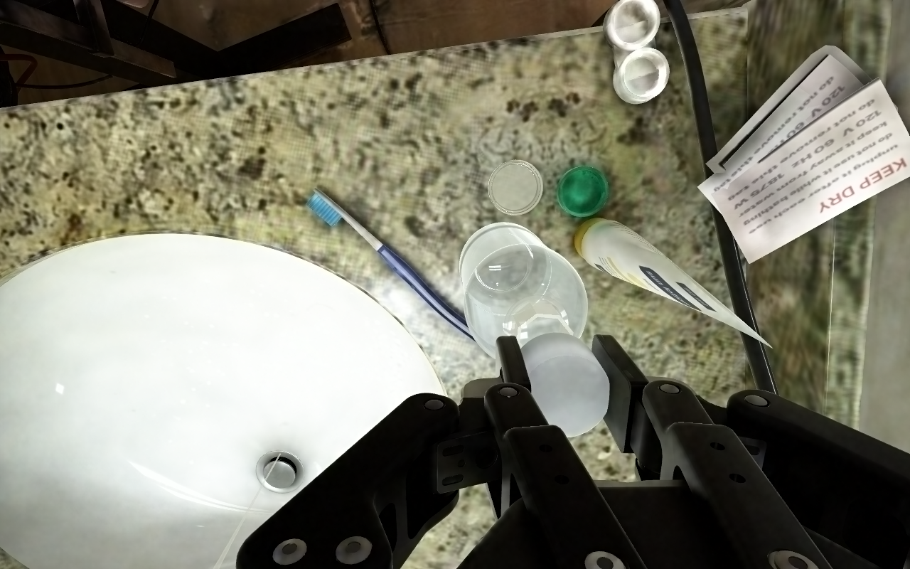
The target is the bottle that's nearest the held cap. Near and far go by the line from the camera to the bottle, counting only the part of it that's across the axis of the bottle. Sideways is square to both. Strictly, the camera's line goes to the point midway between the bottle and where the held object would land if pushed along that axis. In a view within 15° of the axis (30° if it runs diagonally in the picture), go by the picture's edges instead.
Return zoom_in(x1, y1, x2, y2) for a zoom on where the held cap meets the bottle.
zoom_in(450, 300, 590, 440)
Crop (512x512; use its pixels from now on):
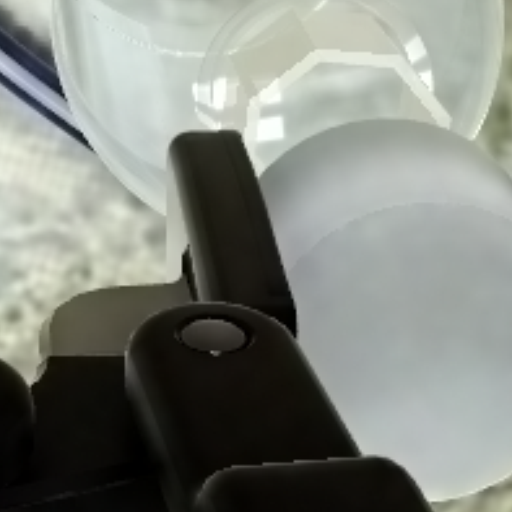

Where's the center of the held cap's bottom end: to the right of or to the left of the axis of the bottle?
left

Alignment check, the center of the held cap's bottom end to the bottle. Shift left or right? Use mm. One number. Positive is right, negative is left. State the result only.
+2

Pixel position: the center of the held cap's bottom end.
[378, 263]

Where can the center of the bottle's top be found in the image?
[344, 149]

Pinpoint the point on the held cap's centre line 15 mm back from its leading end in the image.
[414, 339]

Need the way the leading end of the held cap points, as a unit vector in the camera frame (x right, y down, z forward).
[-0.01, -0.26, 0.97]

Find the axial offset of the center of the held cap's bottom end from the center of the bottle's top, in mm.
28 mm

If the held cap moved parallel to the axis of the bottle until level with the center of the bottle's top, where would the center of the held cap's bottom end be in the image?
[326, 156]

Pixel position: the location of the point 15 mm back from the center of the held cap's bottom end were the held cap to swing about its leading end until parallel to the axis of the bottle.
[414, 336]
